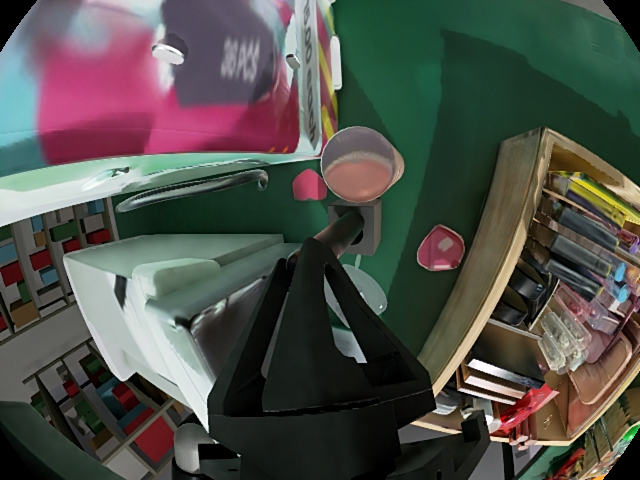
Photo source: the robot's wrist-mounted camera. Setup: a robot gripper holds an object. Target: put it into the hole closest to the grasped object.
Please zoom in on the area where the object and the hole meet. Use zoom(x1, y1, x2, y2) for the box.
zoom(300, 160, 400, 260)
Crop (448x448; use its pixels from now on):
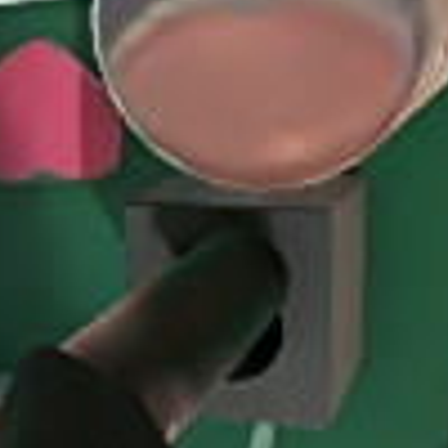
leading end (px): (240, 279)
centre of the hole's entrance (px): (228, 328)
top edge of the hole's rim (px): (230, 274)
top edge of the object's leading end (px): (242, 228)
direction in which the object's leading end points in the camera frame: [0.35, -0.28, 0.89]
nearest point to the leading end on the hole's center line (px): (227, 330)
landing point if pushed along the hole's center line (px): (241, 277)
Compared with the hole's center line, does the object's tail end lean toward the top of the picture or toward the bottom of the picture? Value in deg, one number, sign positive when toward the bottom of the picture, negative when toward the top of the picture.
0
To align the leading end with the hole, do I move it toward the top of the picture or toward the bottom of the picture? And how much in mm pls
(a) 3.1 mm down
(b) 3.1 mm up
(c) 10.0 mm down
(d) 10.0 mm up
c
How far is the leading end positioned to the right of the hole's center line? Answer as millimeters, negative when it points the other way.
2.2
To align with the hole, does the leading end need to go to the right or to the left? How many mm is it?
left, 2.2 mm
